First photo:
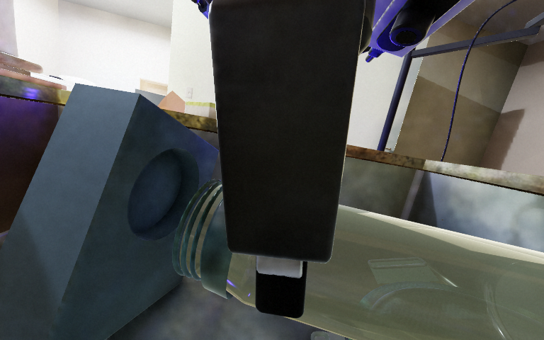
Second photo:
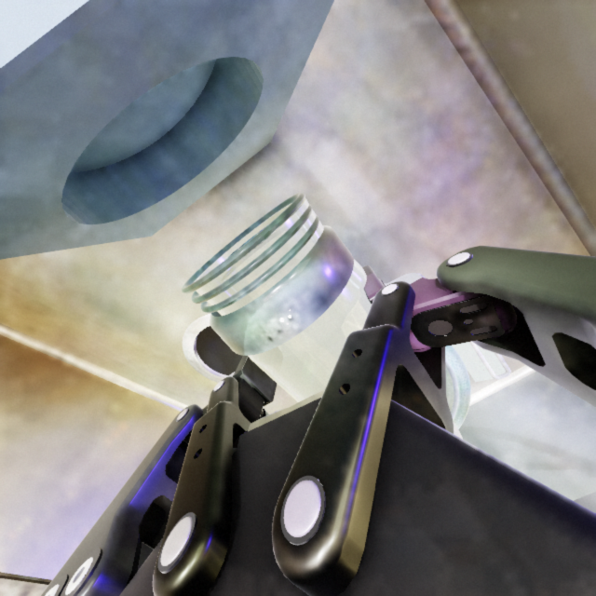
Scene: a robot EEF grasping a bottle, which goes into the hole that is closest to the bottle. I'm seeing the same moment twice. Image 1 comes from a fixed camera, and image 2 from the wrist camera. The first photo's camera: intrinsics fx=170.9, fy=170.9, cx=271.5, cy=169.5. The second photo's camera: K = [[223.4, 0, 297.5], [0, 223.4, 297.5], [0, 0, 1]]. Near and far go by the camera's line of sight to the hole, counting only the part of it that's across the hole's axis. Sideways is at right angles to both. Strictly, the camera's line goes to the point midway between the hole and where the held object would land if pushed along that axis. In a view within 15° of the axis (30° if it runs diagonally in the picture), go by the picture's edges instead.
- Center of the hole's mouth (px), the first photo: (172, 193)
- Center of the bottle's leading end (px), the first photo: (204, 222)
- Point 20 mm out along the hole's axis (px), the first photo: (197, 199)
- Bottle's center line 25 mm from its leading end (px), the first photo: (239, 232)
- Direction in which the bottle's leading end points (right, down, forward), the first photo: [-0.97, -0.21, 0.13]
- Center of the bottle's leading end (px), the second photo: (240, 238)
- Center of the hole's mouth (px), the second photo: (177, 156)
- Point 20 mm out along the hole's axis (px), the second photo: (223, 214)
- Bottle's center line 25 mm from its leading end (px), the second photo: (277, 282)
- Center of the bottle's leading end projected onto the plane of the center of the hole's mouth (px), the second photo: (183, 169)
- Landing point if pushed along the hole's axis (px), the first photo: (165, 212)

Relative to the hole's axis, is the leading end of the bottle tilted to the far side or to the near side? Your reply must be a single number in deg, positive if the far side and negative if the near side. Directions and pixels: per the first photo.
-0.3

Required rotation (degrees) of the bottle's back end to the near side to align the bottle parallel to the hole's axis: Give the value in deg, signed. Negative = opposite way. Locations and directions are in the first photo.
0.3

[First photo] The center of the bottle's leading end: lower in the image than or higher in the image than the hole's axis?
Lower

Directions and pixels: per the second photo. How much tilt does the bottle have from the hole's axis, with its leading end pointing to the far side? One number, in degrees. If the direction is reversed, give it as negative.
-0.5
